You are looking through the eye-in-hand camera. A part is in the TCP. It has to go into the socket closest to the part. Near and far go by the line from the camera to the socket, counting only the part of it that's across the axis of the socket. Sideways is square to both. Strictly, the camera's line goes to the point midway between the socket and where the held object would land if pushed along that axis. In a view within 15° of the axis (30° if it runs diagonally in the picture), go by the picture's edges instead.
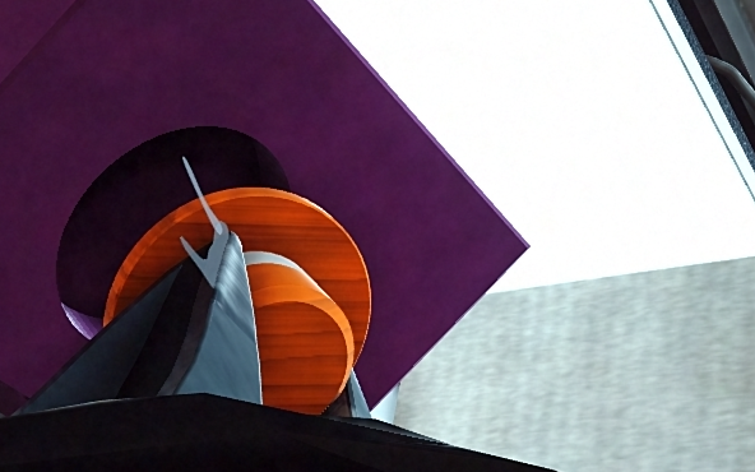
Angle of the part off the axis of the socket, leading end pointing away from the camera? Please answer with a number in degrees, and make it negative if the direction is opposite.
+14

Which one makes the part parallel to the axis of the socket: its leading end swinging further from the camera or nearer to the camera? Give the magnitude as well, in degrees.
14° nearer

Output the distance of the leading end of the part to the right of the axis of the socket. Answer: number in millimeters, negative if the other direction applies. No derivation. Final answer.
-0.5

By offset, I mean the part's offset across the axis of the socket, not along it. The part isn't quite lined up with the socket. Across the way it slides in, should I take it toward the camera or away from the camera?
away

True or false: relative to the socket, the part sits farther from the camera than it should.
False

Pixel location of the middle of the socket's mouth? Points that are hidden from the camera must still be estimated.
[178, 245]

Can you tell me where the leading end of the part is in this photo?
[236, 317]

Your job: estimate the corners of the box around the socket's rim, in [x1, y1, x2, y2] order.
[55, 126, 291, 354]

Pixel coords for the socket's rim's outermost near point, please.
[108, 166]

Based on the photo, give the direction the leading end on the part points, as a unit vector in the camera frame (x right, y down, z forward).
[-0.31, -0.40, 0.86]

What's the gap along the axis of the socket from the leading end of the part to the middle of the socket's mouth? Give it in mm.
19.1 mm

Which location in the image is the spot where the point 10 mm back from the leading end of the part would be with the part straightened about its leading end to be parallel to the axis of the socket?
[273, 359]

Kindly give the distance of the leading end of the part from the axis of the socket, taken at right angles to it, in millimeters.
0.9
